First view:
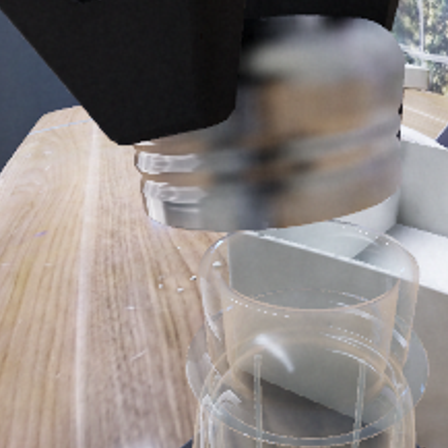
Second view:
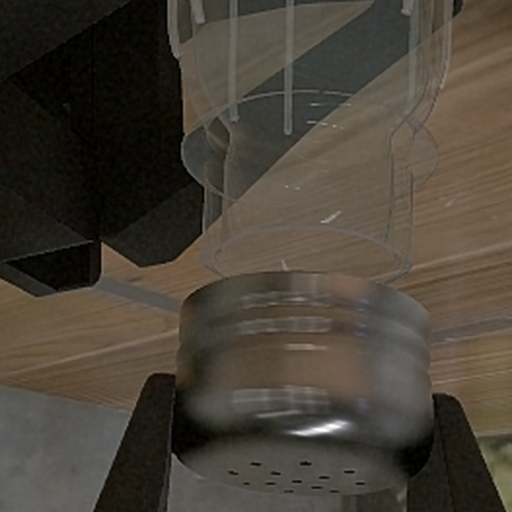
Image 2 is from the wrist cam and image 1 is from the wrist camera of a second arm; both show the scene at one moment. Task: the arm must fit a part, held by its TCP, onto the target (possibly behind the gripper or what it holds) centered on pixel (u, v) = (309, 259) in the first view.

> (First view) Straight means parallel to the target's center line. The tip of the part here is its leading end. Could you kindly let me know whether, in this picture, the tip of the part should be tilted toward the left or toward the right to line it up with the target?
The tip should be tilted toward the left.
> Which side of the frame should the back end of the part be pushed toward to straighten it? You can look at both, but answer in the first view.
Right
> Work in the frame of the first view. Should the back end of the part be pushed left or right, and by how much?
Right, 5°
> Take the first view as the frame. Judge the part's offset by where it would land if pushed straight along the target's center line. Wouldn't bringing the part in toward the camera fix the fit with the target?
Yes
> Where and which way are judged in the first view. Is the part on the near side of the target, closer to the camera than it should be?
No
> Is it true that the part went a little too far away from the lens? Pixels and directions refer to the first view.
Yes
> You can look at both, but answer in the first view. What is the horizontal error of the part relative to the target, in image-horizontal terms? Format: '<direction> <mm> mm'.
left 5.0 mm
